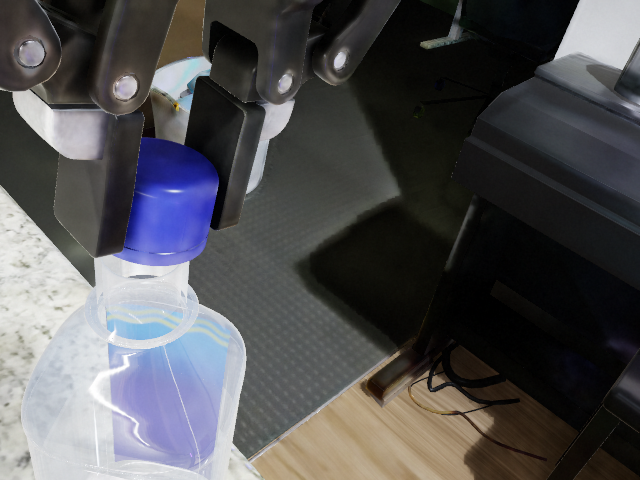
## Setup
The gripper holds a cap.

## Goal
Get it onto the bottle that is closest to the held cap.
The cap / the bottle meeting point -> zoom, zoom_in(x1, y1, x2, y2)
zoom_in(10, 120, 220, 330)
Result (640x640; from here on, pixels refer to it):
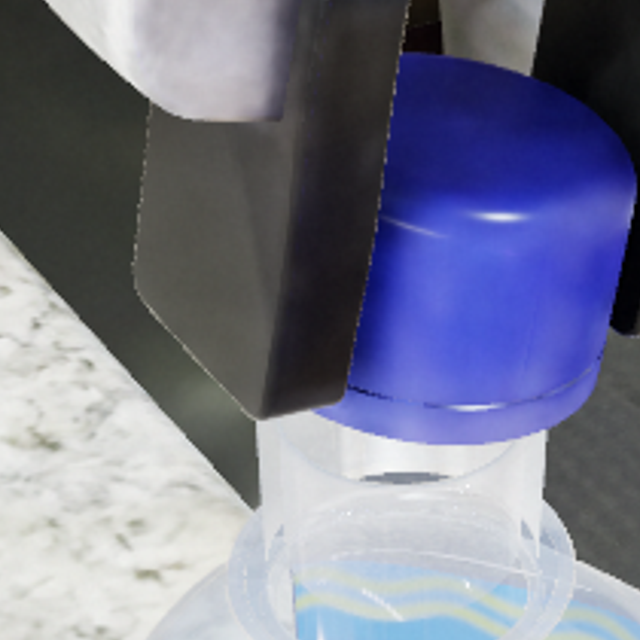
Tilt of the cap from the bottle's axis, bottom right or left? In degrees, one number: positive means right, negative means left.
-7
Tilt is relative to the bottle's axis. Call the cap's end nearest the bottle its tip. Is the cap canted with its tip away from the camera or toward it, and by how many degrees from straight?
Tip toward the camera, 5°
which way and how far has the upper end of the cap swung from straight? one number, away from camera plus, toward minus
+5°
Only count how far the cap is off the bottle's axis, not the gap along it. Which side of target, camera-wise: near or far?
Far.
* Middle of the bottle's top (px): [404, 402]
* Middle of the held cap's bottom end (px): [425, 342]
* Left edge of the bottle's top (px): [254, 402]
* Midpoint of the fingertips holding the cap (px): [436, 317]
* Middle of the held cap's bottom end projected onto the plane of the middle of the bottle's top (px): [425, 395]
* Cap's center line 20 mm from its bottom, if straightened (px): [427, 152]
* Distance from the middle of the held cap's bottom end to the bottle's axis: 2.0 mm
